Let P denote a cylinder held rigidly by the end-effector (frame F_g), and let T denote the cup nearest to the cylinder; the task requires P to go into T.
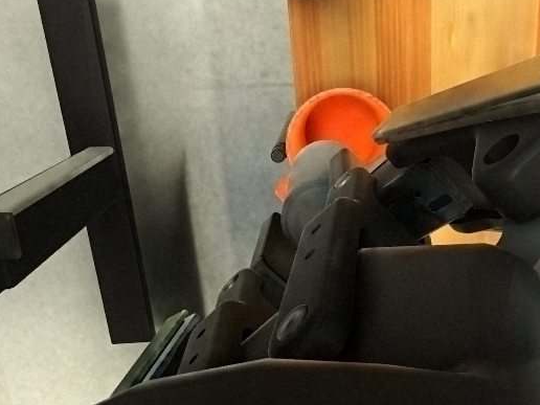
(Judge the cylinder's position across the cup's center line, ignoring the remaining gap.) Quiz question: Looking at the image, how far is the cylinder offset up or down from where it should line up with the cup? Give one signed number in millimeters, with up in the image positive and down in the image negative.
+1 mm

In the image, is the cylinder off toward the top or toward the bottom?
Top

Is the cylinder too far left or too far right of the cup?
left

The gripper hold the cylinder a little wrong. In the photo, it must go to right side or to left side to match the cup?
Right side

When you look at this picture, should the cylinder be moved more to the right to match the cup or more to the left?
right
